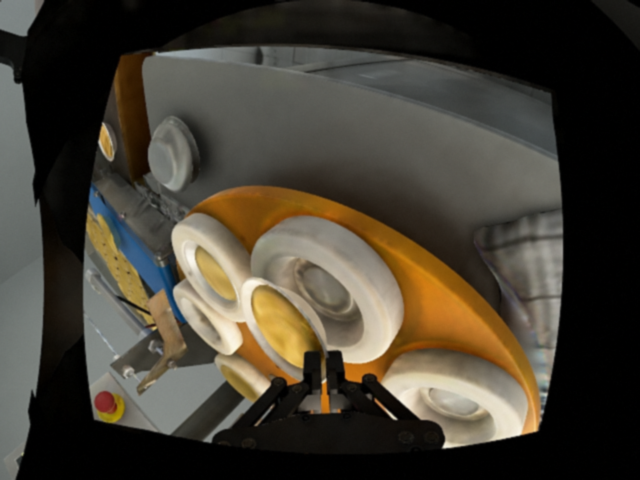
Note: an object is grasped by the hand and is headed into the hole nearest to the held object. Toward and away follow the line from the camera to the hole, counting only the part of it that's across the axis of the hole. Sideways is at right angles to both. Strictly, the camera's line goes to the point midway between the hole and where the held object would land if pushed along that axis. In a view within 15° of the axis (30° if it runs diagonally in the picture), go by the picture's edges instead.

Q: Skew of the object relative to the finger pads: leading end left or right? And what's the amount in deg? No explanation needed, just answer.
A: 43 deg right
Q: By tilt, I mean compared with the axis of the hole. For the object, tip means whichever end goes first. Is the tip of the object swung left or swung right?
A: It's swung right.
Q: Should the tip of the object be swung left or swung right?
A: It should be swung left.
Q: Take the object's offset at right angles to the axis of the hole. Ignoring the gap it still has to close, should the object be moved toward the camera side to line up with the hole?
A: Yes
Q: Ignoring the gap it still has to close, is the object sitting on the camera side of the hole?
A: No
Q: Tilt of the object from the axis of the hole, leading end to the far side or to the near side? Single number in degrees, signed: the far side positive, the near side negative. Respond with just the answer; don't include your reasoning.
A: 1
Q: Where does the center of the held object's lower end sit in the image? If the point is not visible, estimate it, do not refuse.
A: [297, 321]
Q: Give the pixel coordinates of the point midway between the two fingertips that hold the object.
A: [322, 352]
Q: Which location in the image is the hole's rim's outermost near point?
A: [337, 280]
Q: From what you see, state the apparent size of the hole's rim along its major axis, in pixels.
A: 115
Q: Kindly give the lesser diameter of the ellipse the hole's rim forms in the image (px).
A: 61
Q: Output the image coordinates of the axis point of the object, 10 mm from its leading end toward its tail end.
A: [285, 330]
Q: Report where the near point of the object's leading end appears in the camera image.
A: [312, 306]
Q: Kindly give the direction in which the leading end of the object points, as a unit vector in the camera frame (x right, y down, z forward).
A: [0.66, -0.39, 0.64]
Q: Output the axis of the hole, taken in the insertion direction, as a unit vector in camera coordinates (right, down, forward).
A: [0.57, -0.50, 0.65]
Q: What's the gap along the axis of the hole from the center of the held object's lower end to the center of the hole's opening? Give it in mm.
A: 12.0 mm
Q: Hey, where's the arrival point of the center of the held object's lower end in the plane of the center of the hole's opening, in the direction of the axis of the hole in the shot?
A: [308, 309]
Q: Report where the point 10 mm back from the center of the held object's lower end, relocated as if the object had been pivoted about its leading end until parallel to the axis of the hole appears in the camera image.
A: [286, 332]
